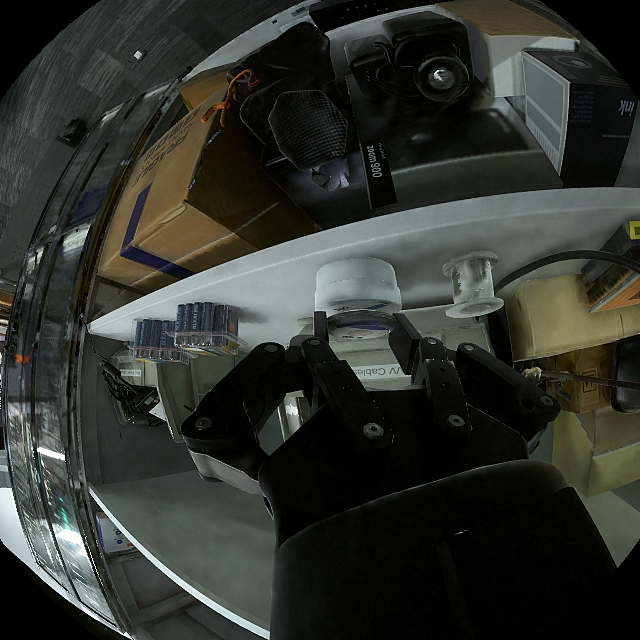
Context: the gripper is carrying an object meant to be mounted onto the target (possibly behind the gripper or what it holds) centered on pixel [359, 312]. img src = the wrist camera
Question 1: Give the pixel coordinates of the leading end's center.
(359, 315)
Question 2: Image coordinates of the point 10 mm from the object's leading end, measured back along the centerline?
(360, 332)
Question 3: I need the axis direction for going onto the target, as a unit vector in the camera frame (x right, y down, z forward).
[-0.02, -0.97, 0.25]
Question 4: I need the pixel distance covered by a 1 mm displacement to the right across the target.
1.5
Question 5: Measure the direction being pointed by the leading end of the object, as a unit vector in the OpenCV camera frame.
[0.00, -0.96, 0.28]
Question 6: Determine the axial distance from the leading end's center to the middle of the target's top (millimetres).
7.6
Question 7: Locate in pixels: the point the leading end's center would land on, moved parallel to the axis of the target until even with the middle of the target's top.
(358, 303)
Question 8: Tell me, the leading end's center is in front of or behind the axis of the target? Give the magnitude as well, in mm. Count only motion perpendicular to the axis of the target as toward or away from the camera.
Hard to tell from this view: somewhere between 27.0 mm in front and 15.0 mm in front. A closer look or another angle would help.
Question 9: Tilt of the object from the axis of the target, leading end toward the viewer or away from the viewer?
Away
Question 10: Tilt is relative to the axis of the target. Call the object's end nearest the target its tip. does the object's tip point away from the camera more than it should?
yes
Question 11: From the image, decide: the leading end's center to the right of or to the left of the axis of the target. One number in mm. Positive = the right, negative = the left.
-0.1
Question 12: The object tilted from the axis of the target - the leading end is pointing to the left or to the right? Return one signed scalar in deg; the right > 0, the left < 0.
1
